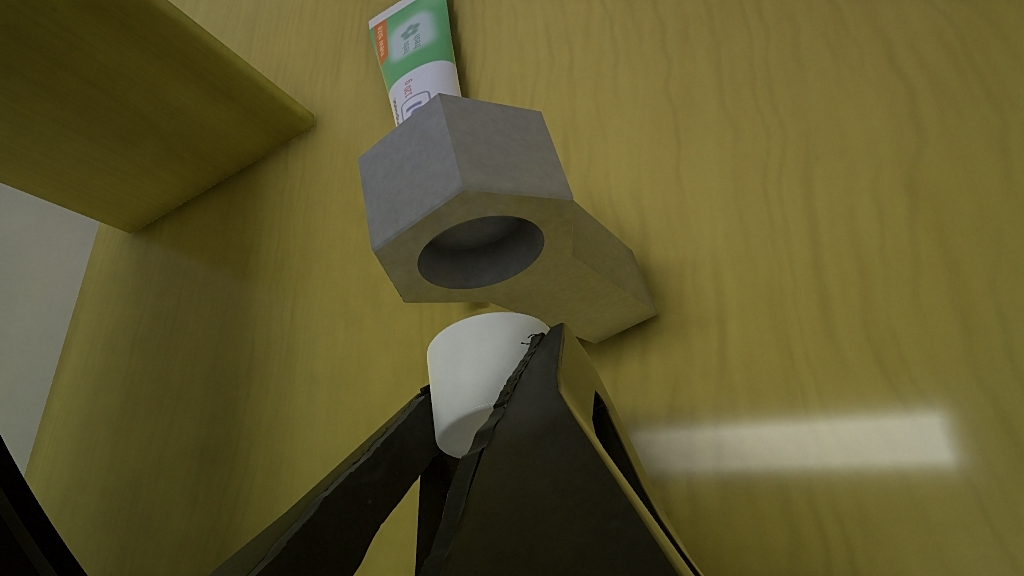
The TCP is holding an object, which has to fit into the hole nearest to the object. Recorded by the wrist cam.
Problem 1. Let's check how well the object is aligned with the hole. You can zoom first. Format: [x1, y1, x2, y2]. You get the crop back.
[270, 100, 600, 430]
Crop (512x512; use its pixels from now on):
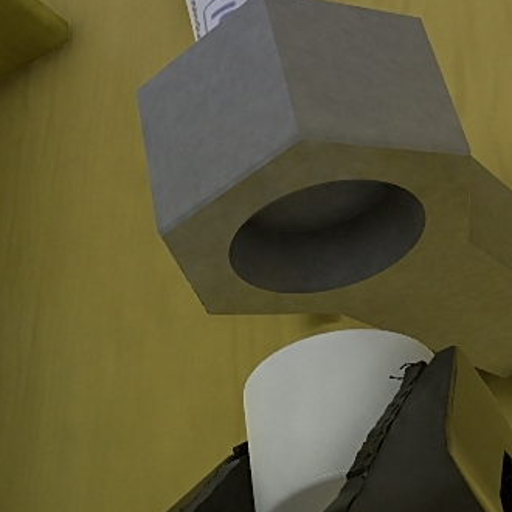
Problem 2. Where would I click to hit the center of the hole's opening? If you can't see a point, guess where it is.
(329, 241)
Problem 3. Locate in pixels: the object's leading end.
(342, 386)
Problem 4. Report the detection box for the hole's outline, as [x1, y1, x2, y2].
[228, 179, 425, 293]
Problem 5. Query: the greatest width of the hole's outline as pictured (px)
202 px
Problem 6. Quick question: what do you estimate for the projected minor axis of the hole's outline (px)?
106 px
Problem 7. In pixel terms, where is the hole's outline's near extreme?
(315, 184)
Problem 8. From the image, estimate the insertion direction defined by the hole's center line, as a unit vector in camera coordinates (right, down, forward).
[-0.24, -0.85, 0.46]
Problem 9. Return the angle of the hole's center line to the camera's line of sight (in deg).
59°
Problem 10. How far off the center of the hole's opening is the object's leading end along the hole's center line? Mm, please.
18.3 mm
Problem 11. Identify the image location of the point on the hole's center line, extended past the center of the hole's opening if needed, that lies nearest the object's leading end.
(361, 364)
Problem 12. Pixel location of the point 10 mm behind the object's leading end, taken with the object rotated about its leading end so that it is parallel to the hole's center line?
(361, 459)
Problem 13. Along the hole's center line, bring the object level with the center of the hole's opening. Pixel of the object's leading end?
(312, 266)
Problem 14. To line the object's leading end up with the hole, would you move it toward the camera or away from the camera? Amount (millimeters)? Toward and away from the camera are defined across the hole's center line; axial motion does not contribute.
toward, 5.2 mm
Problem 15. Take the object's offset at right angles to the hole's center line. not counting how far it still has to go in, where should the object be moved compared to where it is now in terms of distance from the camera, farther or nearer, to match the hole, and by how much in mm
nearer, 5.2 mm
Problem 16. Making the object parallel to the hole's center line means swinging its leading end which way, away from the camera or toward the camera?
toward
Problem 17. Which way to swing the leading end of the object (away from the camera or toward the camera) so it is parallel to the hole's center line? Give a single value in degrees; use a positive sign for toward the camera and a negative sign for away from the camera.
10
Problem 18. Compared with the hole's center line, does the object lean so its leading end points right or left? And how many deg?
right, 4°
